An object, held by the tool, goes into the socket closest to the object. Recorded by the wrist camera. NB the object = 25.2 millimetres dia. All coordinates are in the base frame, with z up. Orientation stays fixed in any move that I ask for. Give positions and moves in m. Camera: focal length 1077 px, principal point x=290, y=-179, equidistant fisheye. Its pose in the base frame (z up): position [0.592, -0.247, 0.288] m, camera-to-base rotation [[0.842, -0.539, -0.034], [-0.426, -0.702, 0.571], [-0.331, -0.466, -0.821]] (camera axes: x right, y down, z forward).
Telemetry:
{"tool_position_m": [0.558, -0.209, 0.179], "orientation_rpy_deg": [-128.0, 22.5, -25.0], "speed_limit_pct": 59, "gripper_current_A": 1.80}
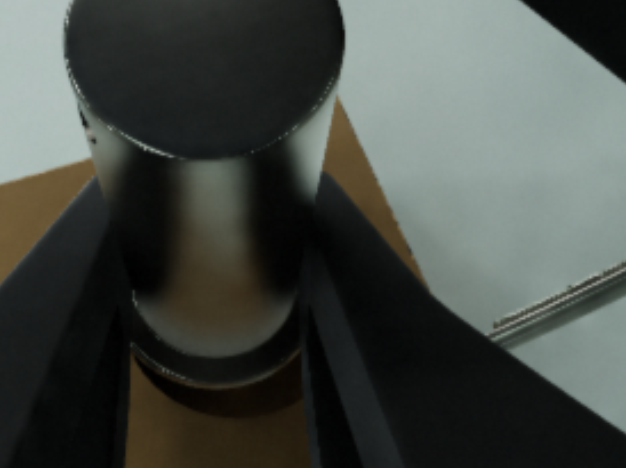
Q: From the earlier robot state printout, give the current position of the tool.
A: [0.558, -0.209, 0.179]
